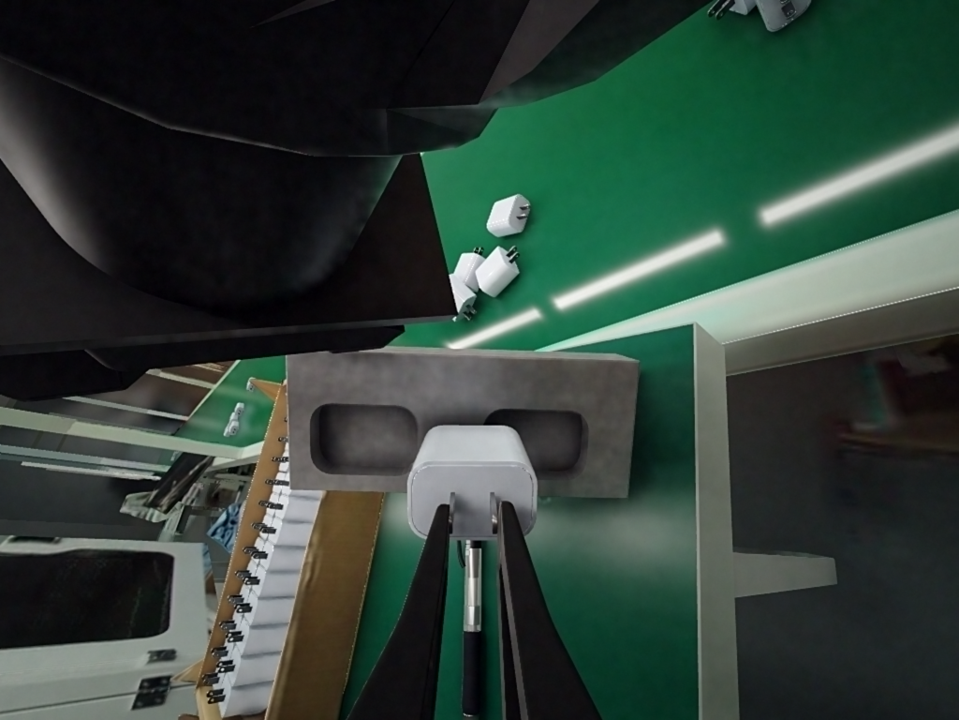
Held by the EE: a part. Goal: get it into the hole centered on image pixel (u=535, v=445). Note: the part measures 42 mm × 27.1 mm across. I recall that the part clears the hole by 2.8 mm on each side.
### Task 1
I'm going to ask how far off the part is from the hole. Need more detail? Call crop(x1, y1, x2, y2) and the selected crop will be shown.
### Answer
crop(240, 310, 650, 720)
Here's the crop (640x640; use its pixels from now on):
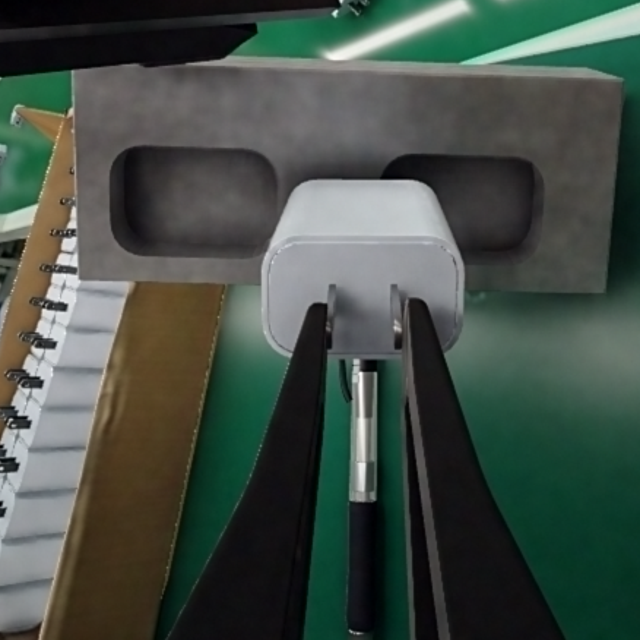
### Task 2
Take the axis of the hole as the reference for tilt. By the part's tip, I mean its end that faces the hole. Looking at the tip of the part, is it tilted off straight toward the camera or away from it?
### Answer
Away
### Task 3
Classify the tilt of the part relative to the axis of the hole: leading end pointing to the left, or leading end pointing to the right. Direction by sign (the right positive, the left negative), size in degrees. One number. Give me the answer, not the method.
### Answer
-0.6
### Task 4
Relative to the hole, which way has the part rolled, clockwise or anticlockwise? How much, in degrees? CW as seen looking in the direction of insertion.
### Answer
1.4 deg anticlockwise
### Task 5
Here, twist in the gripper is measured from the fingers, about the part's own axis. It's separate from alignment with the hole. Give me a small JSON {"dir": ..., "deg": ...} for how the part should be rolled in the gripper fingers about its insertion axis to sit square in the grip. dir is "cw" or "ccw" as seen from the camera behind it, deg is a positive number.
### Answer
{"dir": "cw", "deg": 1.6}
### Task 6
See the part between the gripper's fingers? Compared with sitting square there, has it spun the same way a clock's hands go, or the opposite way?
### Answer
It has spun the opposite way to a clock's hands, by 1.6°.
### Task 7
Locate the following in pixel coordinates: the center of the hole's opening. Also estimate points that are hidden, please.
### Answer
[460, 210]
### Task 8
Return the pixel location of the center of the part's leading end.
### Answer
[363, 226]
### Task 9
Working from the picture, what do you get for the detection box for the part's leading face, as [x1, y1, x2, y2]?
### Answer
[287, 178, 438, 273]
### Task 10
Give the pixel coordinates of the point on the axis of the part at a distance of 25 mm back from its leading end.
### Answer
[363, 263]
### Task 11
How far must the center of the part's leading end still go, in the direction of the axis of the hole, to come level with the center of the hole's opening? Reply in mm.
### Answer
5.6 mm
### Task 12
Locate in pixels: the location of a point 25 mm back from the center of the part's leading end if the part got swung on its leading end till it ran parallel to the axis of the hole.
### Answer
[362, 266]
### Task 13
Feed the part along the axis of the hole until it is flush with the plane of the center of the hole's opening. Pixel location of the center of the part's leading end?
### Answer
[363, 219]
